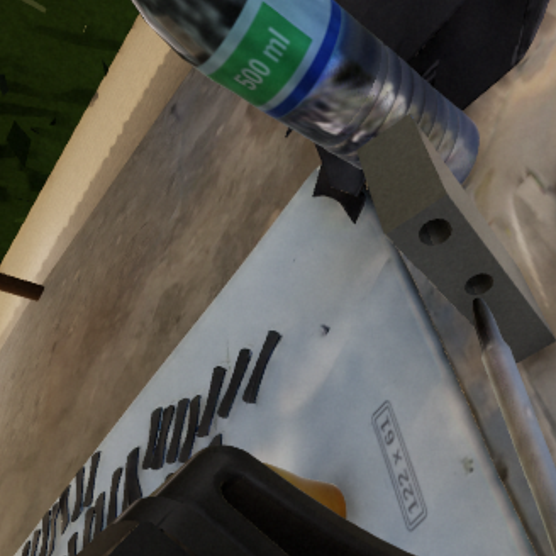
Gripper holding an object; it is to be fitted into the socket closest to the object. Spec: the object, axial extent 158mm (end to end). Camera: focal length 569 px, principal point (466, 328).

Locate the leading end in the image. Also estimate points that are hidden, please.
(477, 299)
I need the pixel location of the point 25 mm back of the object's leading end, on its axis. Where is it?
(497, 357)
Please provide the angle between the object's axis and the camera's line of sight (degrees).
54.7
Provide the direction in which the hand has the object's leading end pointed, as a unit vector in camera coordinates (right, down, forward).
[-0.26, -0.80, 0.54]
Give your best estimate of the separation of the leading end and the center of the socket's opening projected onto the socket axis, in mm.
8
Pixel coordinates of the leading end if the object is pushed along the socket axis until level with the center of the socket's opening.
(470, 283)
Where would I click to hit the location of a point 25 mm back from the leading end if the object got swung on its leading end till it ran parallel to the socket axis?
(500, 353)
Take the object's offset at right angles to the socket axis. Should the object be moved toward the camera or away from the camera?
away from the camera
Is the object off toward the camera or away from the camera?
toward the camera
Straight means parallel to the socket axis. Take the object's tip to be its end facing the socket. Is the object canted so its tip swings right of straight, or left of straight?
Right
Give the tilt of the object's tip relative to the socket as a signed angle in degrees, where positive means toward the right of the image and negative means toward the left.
+3.1°
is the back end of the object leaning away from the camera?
yes
